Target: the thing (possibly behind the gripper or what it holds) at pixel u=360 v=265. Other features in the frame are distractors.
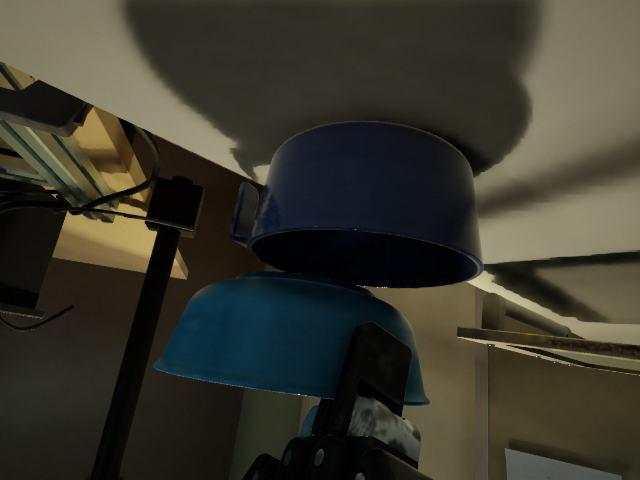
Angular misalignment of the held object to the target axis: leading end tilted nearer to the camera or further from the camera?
Further
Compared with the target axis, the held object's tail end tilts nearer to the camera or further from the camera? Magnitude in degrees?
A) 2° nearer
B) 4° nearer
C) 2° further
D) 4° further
A
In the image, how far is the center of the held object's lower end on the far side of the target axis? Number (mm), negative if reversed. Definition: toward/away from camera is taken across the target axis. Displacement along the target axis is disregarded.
5
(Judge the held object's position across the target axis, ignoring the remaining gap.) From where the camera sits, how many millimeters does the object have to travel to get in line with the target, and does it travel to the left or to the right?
25 mm, to the right
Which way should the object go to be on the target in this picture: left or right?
right
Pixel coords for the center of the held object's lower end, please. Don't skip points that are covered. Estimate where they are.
(305, 289)
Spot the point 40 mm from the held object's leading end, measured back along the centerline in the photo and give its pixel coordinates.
(293, 377)
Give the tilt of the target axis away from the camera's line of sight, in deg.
77°
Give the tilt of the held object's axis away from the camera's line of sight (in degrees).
79°
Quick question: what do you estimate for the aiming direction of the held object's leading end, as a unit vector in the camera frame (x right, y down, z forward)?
[0.13, -0.94, 0.32]
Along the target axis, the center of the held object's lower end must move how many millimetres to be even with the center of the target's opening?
14 mm
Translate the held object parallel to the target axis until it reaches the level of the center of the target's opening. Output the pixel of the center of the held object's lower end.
(309, 262)
